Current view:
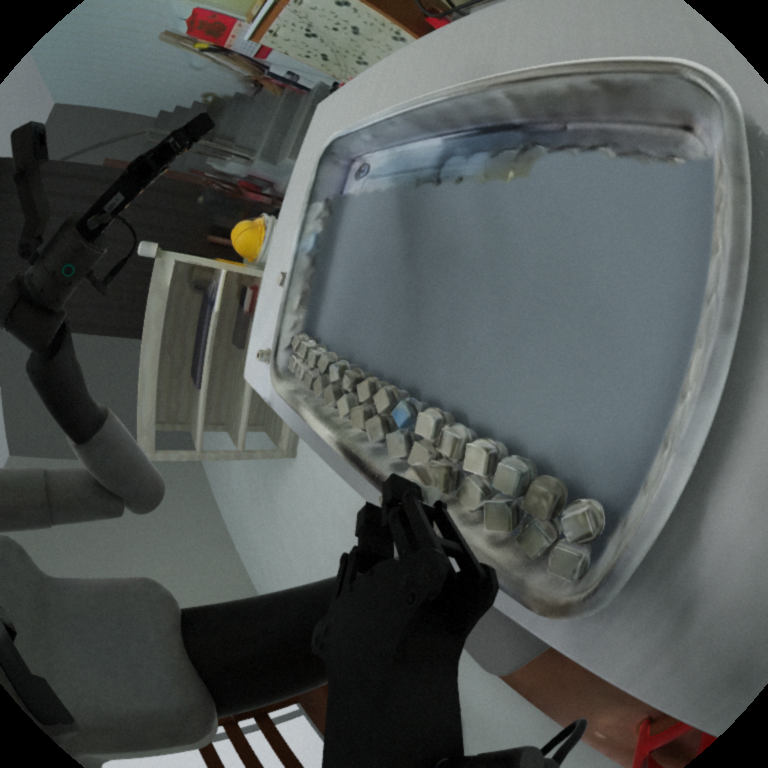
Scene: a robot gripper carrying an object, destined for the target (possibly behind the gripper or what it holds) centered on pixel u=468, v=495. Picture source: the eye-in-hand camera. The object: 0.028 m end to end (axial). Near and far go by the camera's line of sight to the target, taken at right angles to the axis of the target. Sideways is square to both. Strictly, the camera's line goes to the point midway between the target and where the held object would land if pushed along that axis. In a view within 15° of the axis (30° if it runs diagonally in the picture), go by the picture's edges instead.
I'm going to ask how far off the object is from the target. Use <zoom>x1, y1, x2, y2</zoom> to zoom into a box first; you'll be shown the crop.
<zoom>390, 420, 510, 540</zoom>
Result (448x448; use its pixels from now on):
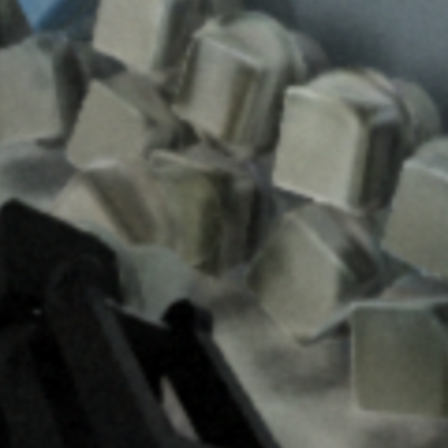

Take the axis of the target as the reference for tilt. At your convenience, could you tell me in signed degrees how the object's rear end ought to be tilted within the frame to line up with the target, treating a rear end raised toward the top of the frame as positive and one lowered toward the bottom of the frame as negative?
-9°

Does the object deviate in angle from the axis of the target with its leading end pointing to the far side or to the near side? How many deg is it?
2° to the near side

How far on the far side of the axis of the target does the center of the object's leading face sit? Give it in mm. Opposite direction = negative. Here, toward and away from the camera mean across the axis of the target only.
-4.1
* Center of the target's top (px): [293, 281]
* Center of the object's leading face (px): [158, 309]
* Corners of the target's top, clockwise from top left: [288, 209], [355, 282], [299, 352], [236, 280]
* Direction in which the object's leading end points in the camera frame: [0.81, 0.19, 0.56]
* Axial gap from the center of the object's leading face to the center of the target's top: 40.4 mm
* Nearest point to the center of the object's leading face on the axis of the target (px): [143, 329]
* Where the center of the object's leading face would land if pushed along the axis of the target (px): [308, 263]
